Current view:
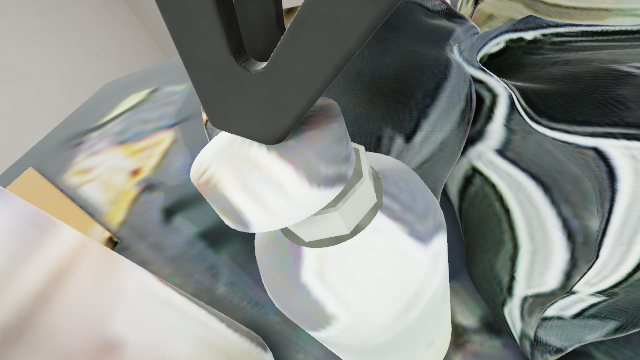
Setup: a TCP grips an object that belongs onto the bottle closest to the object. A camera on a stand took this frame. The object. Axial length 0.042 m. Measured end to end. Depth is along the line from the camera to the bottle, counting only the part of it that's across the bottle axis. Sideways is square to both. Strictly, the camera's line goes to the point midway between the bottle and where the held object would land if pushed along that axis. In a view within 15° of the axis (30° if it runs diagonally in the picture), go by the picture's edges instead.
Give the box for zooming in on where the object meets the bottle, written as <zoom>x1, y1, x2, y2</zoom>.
<zoom>150, 80, 380, 310</zoom>
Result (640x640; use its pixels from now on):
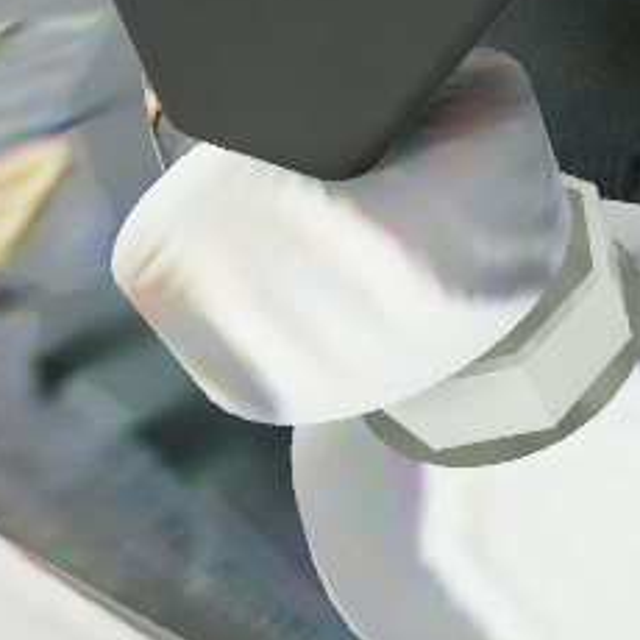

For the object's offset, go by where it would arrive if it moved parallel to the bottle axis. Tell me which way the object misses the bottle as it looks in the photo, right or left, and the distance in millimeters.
Left, 7.1 millimeters
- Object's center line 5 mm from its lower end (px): (356, 228)
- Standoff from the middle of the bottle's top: 5.8 mm
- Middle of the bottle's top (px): (458, 260)

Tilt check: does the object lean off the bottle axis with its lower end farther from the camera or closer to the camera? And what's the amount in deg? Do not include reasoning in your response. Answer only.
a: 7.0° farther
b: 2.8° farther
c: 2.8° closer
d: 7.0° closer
d

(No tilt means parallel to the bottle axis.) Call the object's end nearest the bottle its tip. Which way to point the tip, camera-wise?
Away from the camera.

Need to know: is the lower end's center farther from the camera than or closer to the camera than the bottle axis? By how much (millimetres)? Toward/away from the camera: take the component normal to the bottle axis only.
Closer, 2.5 mm
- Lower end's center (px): (379, 270)
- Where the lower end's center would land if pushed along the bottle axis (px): (403, 310)
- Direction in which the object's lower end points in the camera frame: [0.33, 0.74, 0.58]
